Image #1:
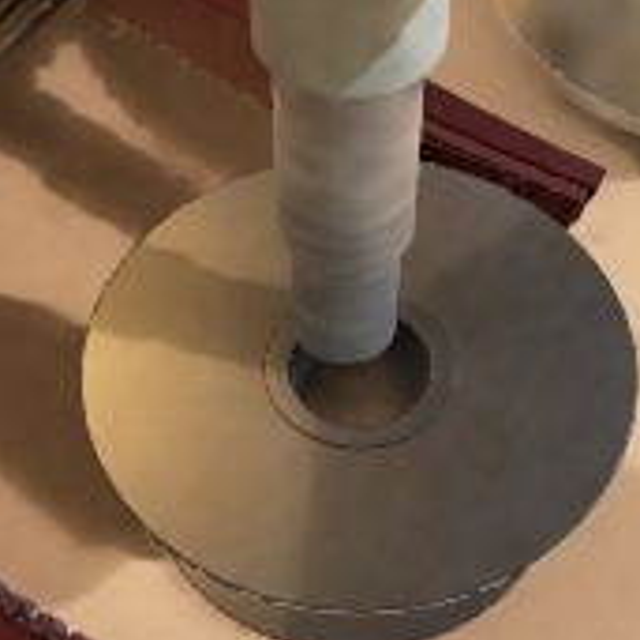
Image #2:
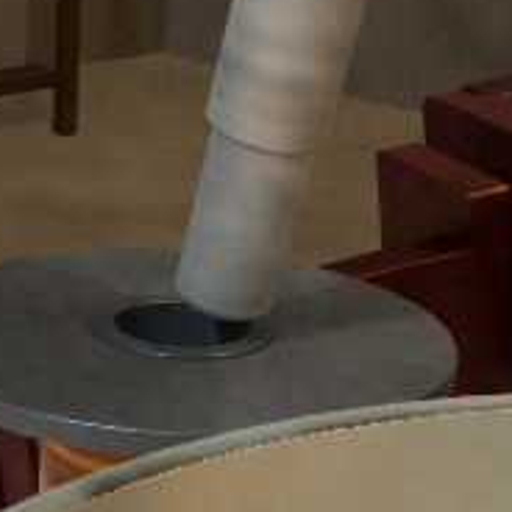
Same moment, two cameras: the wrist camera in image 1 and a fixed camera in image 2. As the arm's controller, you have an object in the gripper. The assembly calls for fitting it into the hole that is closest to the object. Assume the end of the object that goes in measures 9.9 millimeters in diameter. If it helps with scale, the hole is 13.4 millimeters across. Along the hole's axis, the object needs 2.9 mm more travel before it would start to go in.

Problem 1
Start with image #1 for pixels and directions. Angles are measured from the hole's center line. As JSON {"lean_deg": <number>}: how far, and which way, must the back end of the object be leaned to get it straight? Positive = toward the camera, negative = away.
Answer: {"lean_deg": 12}
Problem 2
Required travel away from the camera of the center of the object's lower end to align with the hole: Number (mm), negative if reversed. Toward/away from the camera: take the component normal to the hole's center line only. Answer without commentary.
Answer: -3.5
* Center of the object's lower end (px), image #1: (344, 329)
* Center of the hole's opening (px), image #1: (360, 367)
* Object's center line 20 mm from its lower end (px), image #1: (346, 220)
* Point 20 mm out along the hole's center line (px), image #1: (363, 303)
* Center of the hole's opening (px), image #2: (182, 323)
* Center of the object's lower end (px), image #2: (221, 301)
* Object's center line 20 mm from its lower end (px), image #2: (269, 116)
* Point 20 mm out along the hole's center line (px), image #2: (193, 128)
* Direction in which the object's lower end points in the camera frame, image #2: [-0.24, 0.87, 0.44]
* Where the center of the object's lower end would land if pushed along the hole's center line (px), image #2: (220, 328)
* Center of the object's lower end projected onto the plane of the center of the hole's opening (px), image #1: (344, 338)
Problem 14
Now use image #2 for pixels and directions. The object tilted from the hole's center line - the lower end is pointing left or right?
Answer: Left
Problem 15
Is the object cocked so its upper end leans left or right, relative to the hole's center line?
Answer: Right
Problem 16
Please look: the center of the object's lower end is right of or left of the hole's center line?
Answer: Right
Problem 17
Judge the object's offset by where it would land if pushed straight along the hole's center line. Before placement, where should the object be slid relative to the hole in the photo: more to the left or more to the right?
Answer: It should be slid more to the left.
